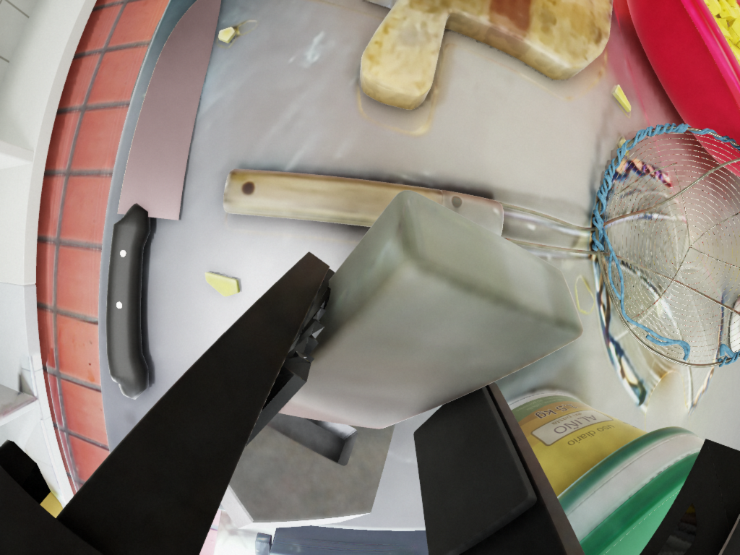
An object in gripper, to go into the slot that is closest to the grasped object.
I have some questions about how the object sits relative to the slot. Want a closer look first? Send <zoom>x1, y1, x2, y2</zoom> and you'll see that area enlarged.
<zoom>120, 60, 530, 470</zoom>
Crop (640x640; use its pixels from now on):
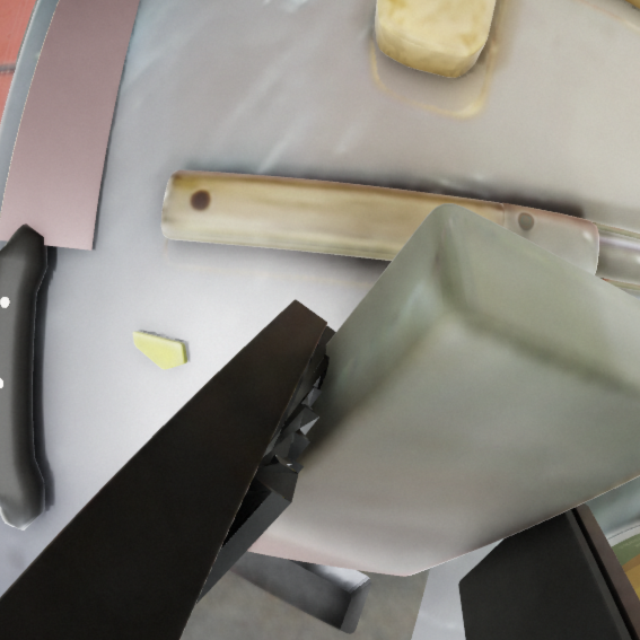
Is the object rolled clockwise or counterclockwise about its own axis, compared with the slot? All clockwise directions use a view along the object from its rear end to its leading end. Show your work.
Across its leading end, its midline runs from (312, 565) to (317, 490)
Matched to the slot, that would run from (298, 559) to (330, 496)
So it's rolled about 22° counterclockwise
=> counterclockwise
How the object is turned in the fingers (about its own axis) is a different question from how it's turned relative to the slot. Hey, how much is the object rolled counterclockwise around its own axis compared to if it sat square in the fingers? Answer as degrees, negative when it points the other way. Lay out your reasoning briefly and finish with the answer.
Across its leading end, its midline runs from (312, 565) to (317, 490)
Square in the fingers, that would run from (299, 560) to (330, 496)
So it's rolled about 21° counterclockwise
=> 21
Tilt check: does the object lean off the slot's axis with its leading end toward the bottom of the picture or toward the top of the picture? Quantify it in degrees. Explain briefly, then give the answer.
Leading end at (315, 527)
50 mm back along its center line: (447, 439)
If it were straight, that would be at (435, 390)
The difference has a component of 41.8 px toward the bottom of the picture
At about 4.84 px/mm, that's 41.8 / 4.84 = 8.6 mm
Its rear end leans asin(8.6 / 50) = 10° that way, so its leading end points toward the top of the picture
=> up, 10°
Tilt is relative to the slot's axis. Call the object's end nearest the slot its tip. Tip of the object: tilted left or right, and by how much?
Left by 2°
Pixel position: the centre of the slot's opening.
(283, 564)
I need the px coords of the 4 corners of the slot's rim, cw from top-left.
(218, 490), (373, 579), (353, 636), (184, 543)
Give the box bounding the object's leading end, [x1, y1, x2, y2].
[209, 467, 404, 578]
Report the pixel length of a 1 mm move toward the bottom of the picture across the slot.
3.5
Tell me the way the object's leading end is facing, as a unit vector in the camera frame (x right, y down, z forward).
[-0.51, 0.53, 0.68]
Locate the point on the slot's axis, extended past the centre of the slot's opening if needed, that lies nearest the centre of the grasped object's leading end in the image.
(317, 526)
